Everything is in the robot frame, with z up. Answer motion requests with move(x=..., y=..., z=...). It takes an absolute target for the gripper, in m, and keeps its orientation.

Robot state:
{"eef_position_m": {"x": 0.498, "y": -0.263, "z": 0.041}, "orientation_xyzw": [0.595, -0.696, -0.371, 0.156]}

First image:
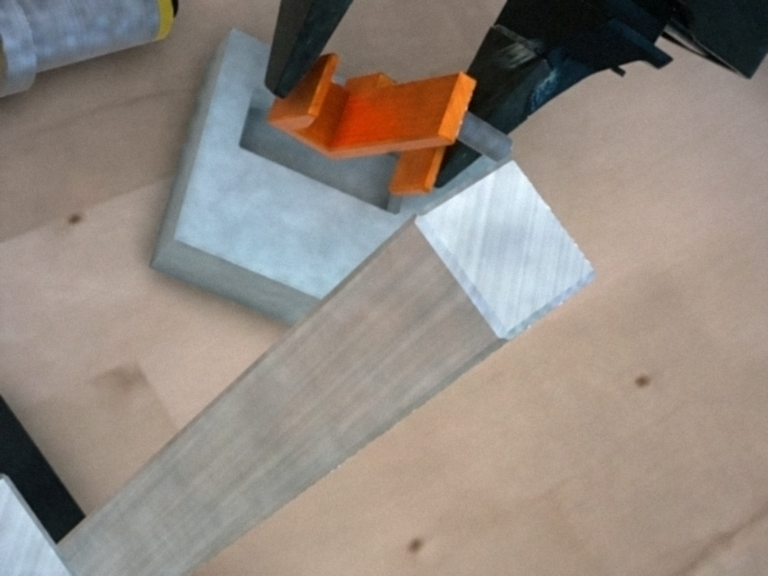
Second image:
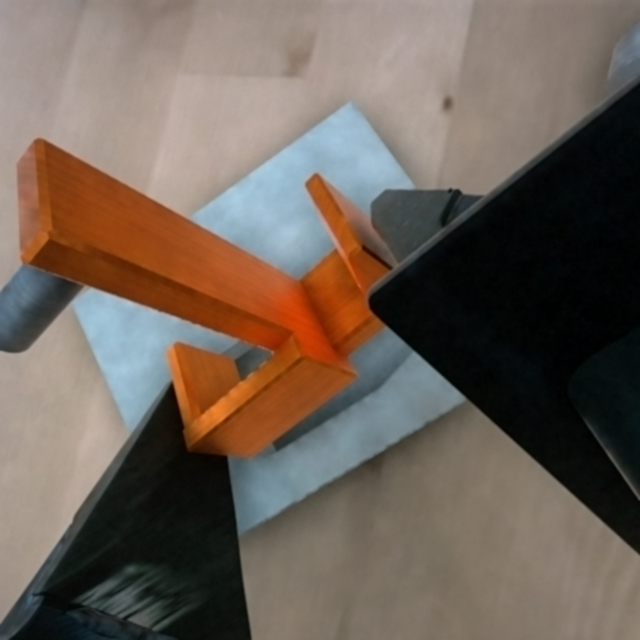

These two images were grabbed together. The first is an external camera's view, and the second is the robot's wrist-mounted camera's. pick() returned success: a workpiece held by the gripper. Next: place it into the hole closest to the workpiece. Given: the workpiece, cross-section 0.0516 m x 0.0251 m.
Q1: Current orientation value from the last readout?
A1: [0.595, -0.696, -0.371, 0.156]
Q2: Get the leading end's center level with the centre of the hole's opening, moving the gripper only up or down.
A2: move(x=0.498, y=-0.263, z=0.028)
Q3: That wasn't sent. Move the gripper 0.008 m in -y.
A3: move(x=0.498, y=-0.271, z=0.041)
